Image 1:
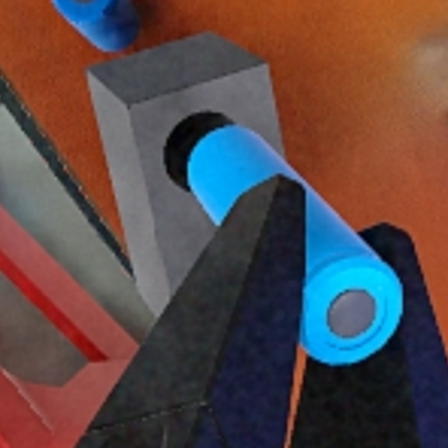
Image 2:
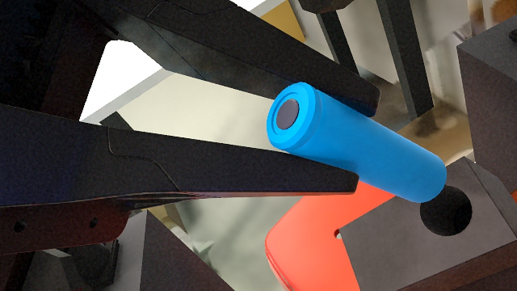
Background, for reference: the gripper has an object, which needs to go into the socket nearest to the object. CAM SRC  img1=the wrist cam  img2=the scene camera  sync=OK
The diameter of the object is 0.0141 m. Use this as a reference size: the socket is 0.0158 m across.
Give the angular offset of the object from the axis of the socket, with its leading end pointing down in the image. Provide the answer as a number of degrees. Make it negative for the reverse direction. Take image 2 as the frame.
0
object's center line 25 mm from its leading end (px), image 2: (364, 150)
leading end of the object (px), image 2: (422, 177)
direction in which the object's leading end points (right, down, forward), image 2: [0.78, 0.30, 0.54]
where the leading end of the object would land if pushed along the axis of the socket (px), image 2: (456, 193)
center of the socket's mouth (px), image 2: (444, 210)
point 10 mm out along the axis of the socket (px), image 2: (430, 204)
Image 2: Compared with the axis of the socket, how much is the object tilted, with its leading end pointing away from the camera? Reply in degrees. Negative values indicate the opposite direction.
-5
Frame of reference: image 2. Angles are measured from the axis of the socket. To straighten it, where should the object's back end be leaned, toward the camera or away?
It should be leaned toward the camera.
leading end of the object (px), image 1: (227, 165)
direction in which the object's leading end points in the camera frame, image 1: [-0.31, -0.24, 0.92]
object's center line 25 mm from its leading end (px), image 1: (280, 228)
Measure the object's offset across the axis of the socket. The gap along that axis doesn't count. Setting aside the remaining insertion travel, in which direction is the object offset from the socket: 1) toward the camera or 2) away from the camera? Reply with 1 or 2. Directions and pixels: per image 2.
1
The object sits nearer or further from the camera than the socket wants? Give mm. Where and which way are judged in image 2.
Nearer, 1 mm.
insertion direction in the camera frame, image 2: [0.74, 0.27, 0.61]
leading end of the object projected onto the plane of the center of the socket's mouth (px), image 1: (184, 129)
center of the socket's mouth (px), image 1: (204, 152)
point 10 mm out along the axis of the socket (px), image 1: (223, 168)
